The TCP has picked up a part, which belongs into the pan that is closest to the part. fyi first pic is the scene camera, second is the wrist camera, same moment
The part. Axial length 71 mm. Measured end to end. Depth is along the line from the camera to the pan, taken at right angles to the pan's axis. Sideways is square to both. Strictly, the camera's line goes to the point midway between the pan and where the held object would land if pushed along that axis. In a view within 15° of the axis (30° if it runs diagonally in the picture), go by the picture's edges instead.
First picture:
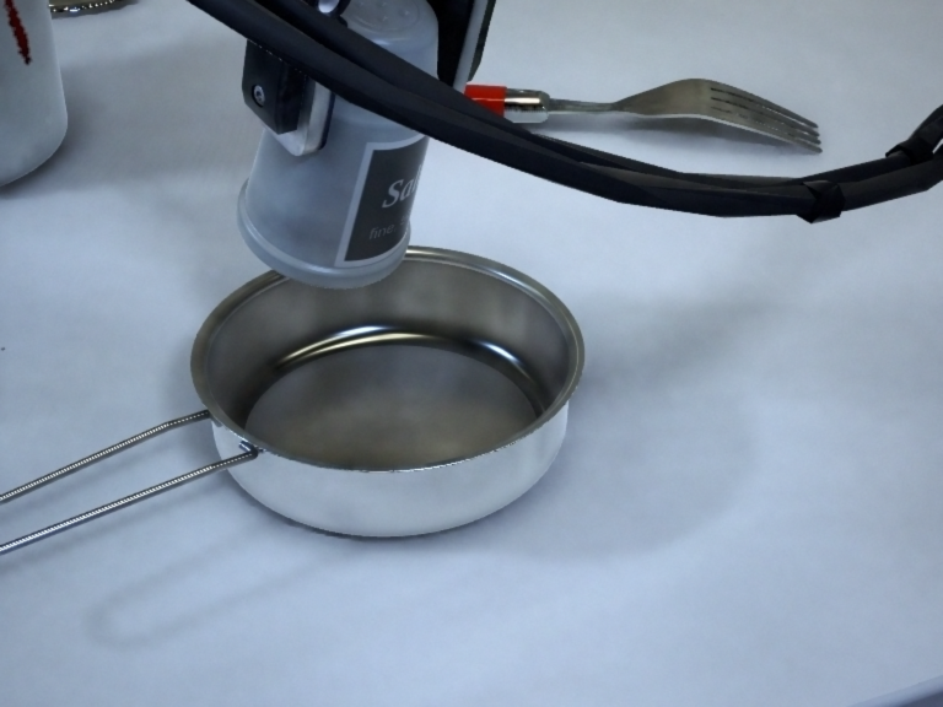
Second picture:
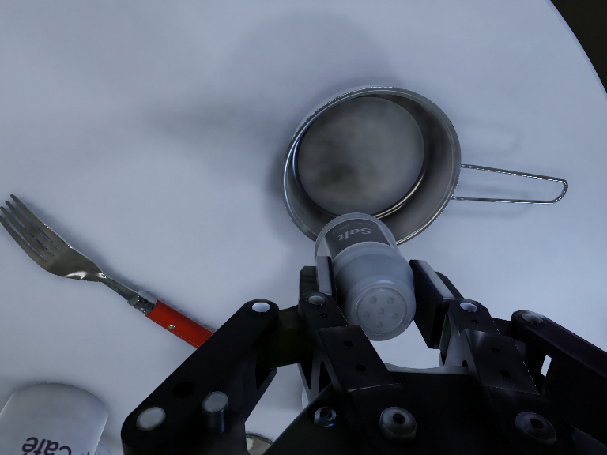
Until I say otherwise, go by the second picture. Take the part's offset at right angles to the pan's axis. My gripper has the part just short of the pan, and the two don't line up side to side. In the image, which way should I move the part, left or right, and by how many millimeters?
Right, 22.7 mm
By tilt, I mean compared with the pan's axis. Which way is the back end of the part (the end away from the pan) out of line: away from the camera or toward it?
Toward it
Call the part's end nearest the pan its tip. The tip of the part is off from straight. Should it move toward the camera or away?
toward
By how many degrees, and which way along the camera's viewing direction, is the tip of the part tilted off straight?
18° away from the camera
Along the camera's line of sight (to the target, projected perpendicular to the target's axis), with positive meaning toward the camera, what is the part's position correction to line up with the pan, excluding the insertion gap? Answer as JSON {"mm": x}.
{"mm": 29.8}
